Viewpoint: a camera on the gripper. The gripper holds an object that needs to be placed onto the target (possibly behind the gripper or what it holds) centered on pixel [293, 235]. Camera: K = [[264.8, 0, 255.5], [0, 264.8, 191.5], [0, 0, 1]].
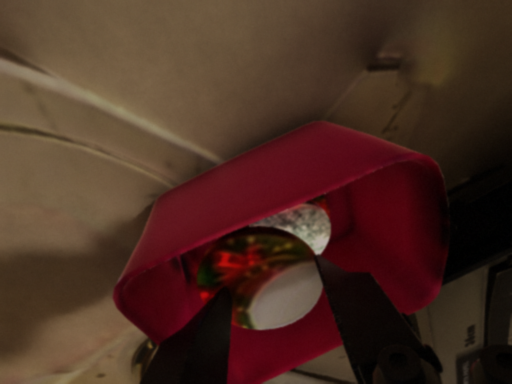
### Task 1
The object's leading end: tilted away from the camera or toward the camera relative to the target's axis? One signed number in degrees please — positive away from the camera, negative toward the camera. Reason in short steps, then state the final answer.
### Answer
Leading end at (259, 279)
10 mm back along its center line: (259, 297)
If it were straight, that would be at (264, 298)
The difference has a component of 2.9 px toward the camera
At about 1.67 px/mm, that's 2.9 / 1.67 = 1.7 mm
Its rear end leans asin(1.7 / 10) = 10° that way, so its leading end points away from the camera
Answer: 10
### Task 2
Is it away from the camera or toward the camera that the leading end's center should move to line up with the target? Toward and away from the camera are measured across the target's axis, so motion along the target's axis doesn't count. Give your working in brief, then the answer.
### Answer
Leading end at (259, 279), target at (293, 235)
Gap along the axis ≈ 28.1 mm
Pushed straight on, it lands at (248, 237)
Its miss has a component of 13.7 px toward the camera
Scale that way ≈ 1.44 px/mm
Offset = 13.7 / 1.44 = 9.5 mm
Answer: Away
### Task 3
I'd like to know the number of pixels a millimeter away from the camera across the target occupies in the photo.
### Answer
1.4
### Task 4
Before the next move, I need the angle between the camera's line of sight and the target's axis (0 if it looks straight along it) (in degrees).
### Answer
43
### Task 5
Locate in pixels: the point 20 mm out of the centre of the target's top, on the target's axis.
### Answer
(306, 261)
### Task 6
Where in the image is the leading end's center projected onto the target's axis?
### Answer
(313, 274)
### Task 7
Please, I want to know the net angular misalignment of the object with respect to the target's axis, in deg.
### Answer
14
